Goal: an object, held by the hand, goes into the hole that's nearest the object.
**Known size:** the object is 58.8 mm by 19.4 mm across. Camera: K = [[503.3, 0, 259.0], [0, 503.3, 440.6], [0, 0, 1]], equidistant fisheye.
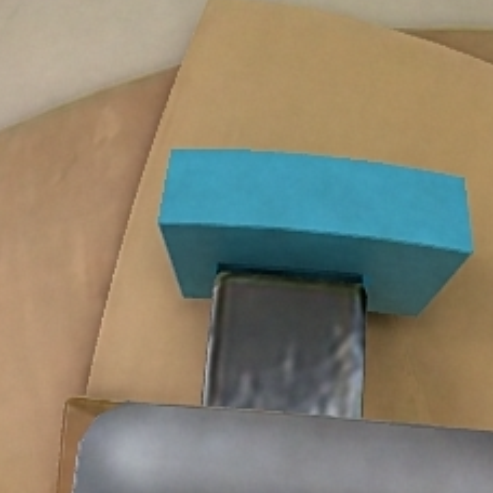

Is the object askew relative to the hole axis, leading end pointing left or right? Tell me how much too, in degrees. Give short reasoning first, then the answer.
Leading end at (290, 283)
30 mm back along its center line: (285, 356)
If it were straight, that would be at (286, 355)
The difference has a component of 1.2 px left
At about 2.64 px/mm, that's 1.2 / 2.64 = 0.5 mm
Its back end leans asin(0.5 / 30) = 1° that way, so its leading end points right
So: right, 1 degree
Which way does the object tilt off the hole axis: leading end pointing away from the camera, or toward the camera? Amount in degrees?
toward, 3 degrees
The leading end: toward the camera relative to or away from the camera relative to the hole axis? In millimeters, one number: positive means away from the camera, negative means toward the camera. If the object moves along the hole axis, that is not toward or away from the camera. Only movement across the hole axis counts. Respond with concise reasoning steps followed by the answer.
Leading end at (290, 283), hole at (291, 280)
Gap along the axis ≈ 3.4 mm
Pushed straight in, it lands at (291, 276)
Its miss has a component of 4.2 px toward the camera
Scale that way ≈ 1.07 px/mm
Offset = 4.2 / 1.07 = 3.9 mm
So: -3.9
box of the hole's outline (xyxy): [211, 262, 374, 298]
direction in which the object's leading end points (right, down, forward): [0.08, -0.99, 0.07]
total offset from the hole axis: 3.9 mm
